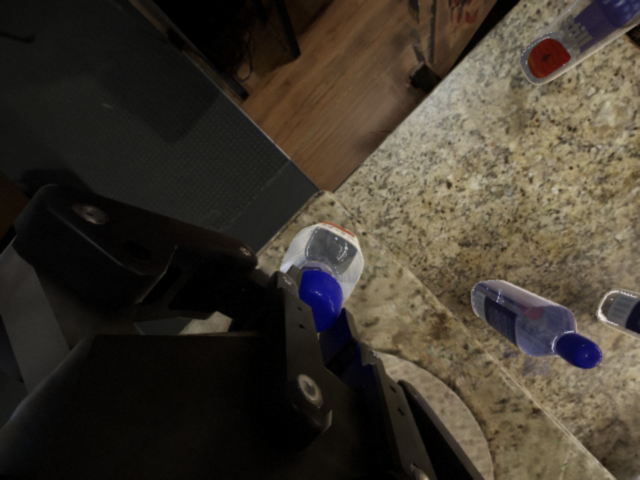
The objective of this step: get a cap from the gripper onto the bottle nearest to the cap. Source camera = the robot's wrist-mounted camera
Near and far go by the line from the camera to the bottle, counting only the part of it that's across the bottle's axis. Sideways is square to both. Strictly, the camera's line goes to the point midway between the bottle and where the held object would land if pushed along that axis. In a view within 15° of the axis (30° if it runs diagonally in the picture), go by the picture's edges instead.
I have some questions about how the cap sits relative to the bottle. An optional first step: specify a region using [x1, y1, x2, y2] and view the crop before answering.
[290, 240, 390, 340]
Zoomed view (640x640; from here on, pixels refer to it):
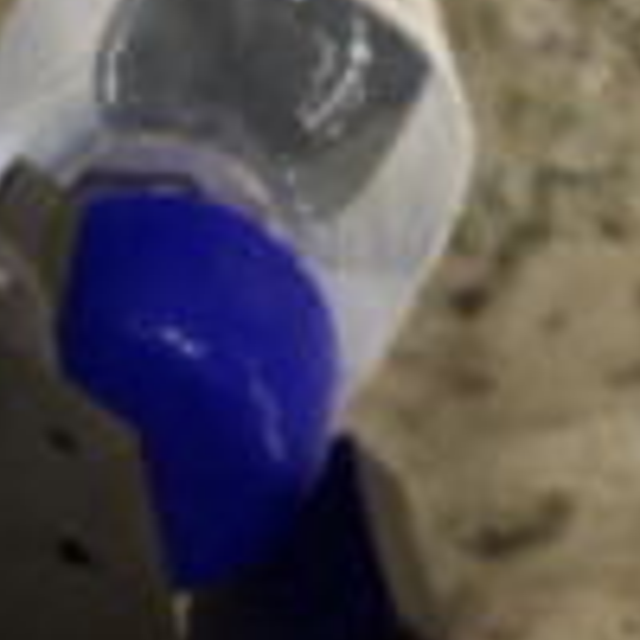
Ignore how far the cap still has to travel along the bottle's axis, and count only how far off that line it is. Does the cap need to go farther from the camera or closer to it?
Farther from the camera, by 2.4 mm.
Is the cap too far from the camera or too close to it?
Too close to the camera, by 2.4 mm.
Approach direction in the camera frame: [0.12, -0.10, 0.99]
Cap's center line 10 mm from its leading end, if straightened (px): [157, 369]
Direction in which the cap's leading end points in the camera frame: [0.21, -0.35, 0.91]
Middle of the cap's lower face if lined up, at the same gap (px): [114, 333]
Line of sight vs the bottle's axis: 18°
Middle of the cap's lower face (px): [172, 333]
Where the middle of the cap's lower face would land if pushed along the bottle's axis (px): [189, 293]
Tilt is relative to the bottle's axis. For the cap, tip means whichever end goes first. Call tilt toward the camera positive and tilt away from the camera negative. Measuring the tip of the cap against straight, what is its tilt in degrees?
+16°
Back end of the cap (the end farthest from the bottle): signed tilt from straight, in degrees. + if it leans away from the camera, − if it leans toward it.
16°
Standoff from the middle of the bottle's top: 13.1 mm
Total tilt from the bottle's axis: 16°
